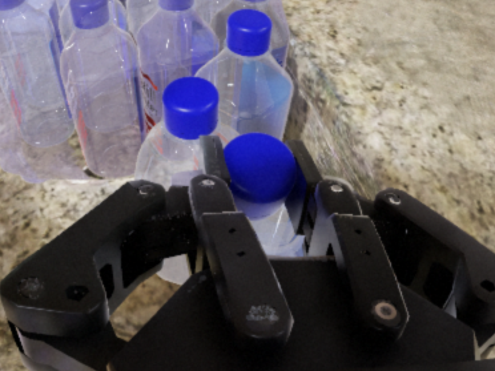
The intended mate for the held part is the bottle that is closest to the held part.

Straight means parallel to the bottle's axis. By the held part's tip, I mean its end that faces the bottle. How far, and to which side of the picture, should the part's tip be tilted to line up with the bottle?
6° to the right

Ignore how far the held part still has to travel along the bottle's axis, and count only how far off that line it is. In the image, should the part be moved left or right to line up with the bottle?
Right

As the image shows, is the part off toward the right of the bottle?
No

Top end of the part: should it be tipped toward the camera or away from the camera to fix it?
away

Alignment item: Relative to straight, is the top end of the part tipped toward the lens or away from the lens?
The top end is tipped 10° toward the lens.

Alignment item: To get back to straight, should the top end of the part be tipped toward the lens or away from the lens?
The top end should be tipped 10° away from the lens.
